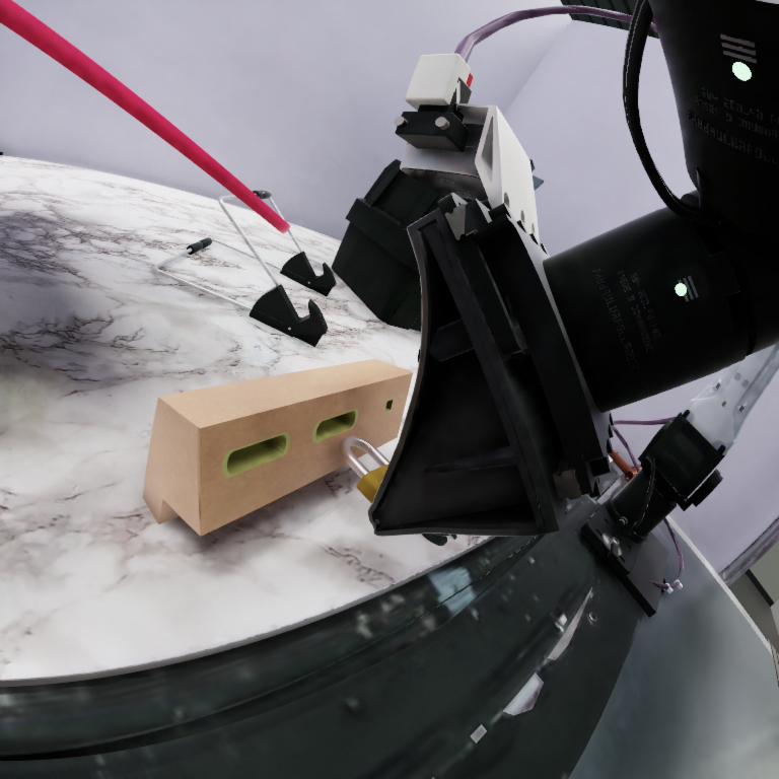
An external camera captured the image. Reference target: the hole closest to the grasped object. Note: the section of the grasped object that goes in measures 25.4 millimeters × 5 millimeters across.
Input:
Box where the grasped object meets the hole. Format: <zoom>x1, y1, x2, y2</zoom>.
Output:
<zoom>250, 270, 520, 540</zoom>
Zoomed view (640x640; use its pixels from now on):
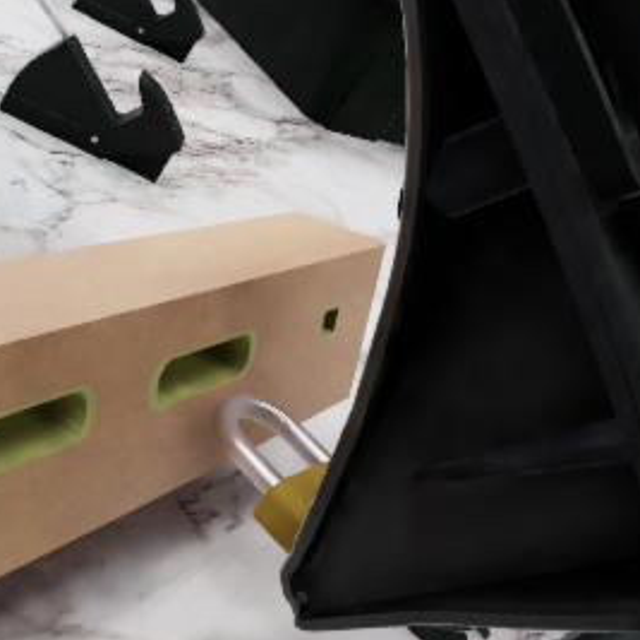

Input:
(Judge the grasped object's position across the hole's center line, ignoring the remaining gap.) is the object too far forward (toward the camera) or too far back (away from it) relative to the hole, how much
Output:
too far back, 12 mm

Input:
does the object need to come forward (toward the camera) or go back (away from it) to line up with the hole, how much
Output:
forward, 12 mm

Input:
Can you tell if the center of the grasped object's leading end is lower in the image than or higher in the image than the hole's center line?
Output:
lower

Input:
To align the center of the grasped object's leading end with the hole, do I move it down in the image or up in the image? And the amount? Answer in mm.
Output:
4 mm up

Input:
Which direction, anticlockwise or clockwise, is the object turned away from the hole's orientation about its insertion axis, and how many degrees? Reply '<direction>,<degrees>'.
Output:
clockwise,7

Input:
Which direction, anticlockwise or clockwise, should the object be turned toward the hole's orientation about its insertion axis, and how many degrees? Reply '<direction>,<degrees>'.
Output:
anticlockwise,7

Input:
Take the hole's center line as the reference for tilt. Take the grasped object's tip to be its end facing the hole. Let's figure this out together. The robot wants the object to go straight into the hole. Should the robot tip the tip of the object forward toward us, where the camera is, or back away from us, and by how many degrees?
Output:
Back away from us, 8 degrees.

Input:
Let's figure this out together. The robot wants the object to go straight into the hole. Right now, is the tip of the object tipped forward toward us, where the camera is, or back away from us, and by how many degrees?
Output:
Forward toward us, 8 degrees.

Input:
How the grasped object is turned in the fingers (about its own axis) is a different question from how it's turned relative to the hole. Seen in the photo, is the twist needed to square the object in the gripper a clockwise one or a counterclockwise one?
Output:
It's a counterclockwise twist.
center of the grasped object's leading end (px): [226, 397]
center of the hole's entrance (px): [206, 368]
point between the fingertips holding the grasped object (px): [340, 508]
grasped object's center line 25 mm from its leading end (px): [308, 483]
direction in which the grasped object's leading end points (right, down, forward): [-0.69, -0.64, 0.34]
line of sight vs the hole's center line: 59°
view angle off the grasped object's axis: 70°
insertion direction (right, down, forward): [-0.84, -0.33, 0.43]
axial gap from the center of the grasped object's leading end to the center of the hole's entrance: 0 mm
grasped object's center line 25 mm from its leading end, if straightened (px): [327, 446]
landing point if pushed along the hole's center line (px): [225, 397]
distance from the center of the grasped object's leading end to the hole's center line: 13 mm
